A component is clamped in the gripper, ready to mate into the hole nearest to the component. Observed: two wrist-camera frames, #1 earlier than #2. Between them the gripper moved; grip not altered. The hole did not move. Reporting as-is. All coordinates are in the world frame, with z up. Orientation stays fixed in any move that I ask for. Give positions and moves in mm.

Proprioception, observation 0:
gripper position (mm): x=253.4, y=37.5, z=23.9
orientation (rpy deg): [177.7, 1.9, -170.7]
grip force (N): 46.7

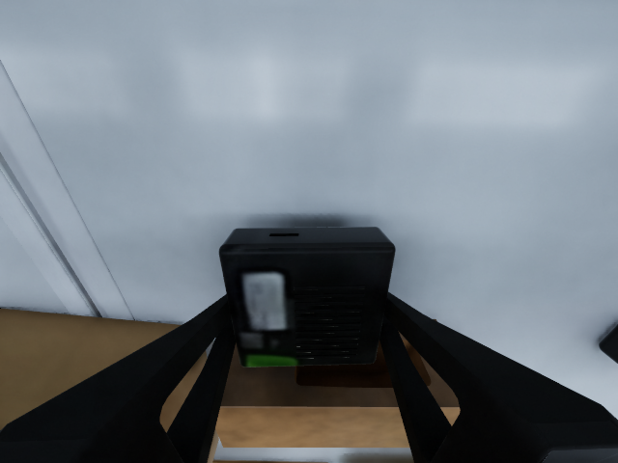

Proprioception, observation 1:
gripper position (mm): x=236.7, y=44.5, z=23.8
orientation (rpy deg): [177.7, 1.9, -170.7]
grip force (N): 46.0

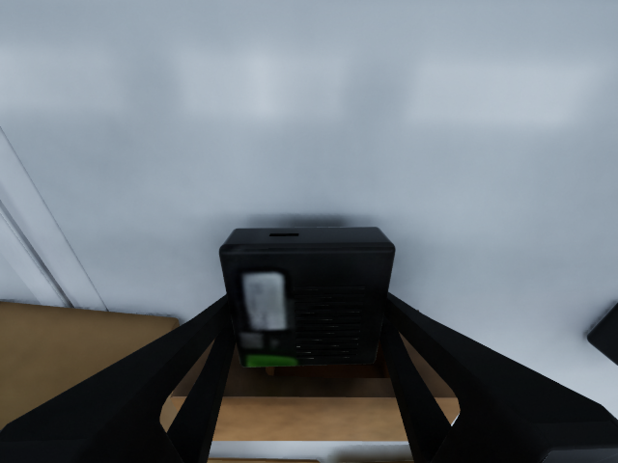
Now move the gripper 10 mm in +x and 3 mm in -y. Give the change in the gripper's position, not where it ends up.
x=10.0, y=-3.0, z=0.0
